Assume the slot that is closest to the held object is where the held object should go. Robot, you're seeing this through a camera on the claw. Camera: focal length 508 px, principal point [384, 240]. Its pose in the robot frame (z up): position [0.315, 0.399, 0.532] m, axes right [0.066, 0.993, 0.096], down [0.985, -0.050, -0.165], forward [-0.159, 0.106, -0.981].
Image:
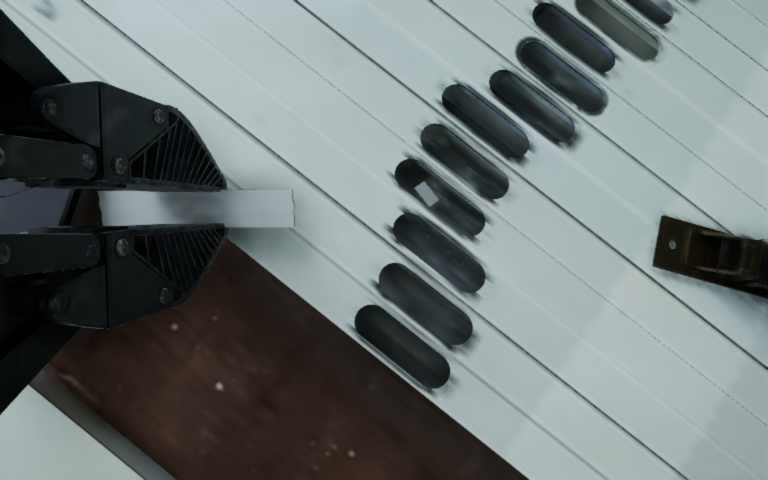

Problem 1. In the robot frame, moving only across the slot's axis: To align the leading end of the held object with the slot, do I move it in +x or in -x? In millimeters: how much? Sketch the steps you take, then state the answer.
Move down in the image ≈ 1.2 mm, along [0.95, -0.28, -0.12]
Move away from the camera ≈ -9.2 mm, along [-0.11, 0.03, -0.99]
x: 1.2 × 0.95 + -9.2 × -0.11 = 2.2 mm
=> +x, 2.2 mm
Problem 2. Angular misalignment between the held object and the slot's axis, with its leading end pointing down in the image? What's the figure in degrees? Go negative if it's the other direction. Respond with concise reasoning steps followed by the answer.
Leading end at [100, 208]
50 mm back along its center line: [226, 208]
If it were straight, that would be at [230, 238]
The difference has a component of 27.9 px up in the image
At about 2.64 px/mm, that's 27.9 / 2.64 = 10.6 mm
Its rear end leans asin(10.6 / 50) = 12° that way, so its leading end points down in the image
=> 12
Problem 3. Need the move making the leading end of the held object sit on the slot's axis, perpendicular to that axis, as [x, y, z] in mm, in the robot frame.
[2.1, -0.6, 9.0]
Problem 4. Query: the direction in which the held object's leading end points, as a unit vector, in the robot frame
[-0.09, -0.98, -0.20]
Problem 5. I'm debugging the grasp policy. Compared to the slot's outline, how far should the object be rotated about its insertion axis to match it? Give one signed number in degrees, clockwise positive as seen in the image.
25°
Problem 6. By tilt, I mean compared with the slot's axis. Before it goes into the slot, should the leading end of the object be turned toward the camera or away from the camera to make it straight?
toward
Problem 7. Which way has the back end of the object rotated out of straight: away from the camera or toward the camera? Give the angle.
Toward the camera, 10°
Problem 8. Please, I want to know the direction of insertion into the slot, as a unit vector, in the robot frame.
[-0.28, -0.96, 0.00]
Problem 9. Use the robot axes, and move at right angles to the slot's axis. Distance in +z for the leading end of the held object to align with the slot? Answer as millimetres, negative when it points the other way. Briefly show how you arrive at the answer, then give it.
Move down in the image ≈ 1.2 mm, along [0.95, -0.28, -0.12]
Move away from the camera ≈ -9.2 mm, along [-0.11, 0.03, -0.99]
z: 1.2 × -0.12 + -9.2 × -0.99 = 9.0 mm
=> 9.0
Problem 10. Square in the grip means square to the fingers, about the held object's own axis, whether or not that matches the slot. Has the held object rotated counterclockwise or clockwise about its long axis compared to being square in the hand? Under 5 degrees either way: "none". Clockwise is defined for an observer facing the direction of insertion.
Counterclockwise
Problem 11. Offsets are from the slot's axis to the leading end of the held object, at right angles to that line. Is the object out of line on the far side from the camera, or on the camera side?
On the far side from the camera, 9.2 mm.
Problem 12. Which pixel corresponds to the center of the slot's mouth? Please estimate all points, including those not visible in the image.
[73, 205]
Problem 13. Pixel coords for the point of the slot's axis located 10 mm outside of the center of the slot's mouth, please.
[100, 212]
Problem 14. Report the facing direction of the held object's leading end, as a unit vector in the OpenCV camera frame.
[-0.99, 0.00, 0.10]
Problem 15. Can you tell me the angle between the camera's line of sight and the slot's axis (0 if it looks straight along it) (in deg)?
62 degrees
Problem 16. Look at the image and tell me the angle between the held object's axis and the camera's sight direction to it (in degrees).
55 degrees
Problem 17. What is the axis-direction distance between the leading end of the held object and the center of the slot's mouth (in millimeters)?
5.2 mm
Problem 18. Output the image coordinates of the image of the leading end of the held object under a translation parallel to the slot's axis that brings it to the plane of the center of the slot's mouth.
[86, 205]
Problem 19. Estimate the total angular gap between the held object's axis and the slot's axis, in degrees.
16 degrees
